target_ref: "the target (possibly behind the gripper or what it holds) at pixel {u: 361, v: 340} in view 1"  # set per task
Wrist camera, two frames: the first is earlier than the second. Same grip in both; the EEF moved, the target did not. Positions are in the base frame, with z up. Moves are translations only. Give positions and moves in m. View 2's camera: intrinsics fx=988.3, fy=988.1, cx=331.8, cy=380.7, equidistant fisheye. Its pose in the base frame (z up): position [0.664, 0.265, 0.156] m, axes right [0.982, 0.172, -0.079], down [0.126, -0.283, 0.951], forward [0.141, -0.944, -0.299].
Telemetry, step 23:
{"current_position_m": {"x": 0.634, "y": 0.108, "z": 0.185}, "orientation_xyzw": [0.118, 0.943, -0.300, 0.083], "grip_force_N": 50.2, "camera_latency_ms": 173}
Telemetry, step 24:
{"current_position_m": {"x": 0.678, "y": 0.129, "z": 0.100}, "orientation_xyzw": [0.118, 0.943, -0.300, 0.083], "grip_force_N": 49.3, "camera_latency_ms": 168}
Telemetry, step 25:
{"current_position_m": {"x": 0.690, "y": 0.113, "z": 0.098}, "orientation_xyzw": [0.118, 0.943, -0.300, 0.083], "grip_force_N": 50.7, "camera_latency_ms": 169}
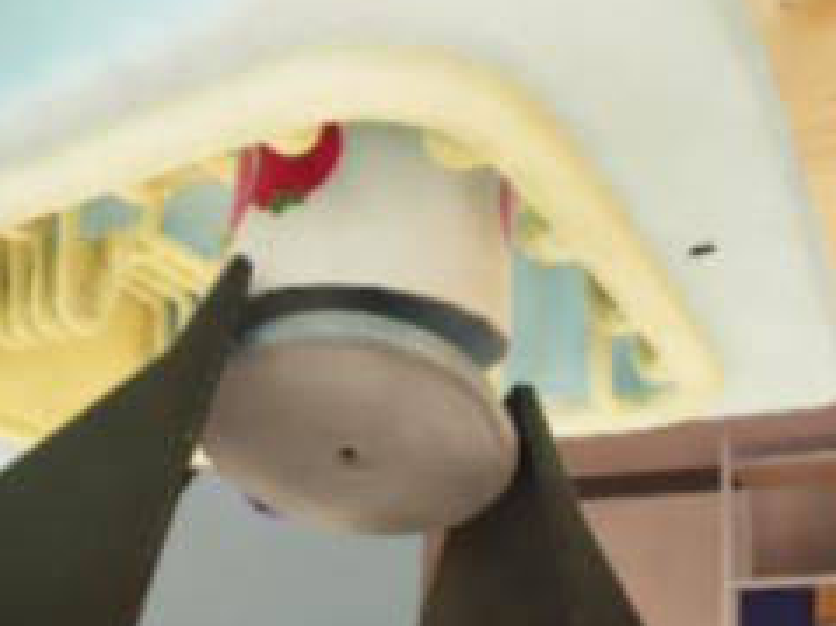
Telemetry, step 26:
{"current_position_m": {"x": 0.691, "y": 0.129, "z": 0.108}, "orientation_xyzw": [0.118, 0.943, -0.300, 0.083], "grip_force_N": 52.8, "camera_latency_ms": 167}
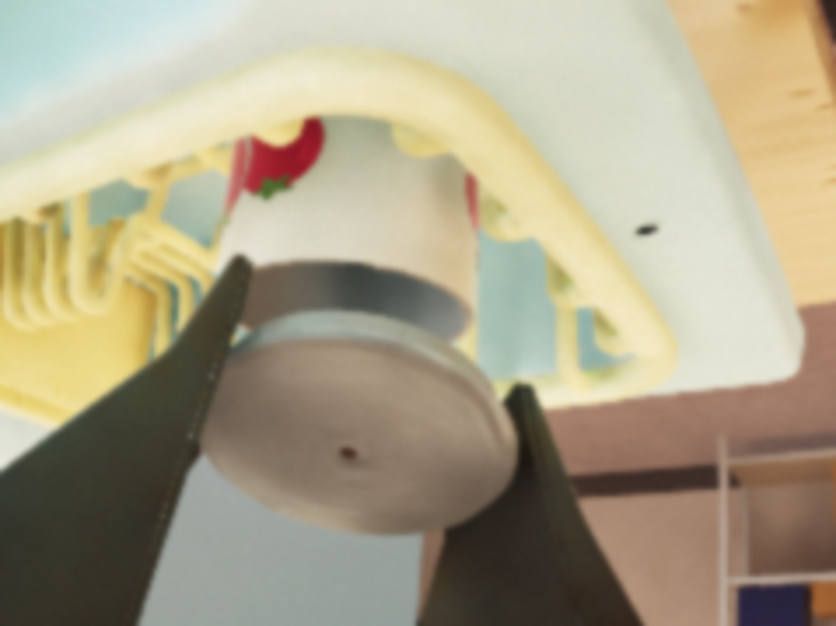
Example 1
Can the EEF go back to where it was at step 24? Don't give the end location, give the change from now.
{"x": -0.013, "y": 0.000, "z": -0.008}
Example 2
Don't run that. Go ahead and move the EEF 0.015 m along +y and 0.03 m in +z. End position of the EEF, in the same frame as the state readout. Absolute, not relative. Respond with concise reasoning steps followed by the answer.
Now at {"x": 0.691, "y": 0.129, "z": 0.108}
Move by {"x": 0.000, "y": 0.015, "z": 0.030}
x: 0.691 + 0.000 = 0.691
y: 0.129 + 0.015 = 0.144
z: 0.108 + 0.030 = 0.138
Answer: {"x": 0.691, "y": 0.144, "z": 0.138}
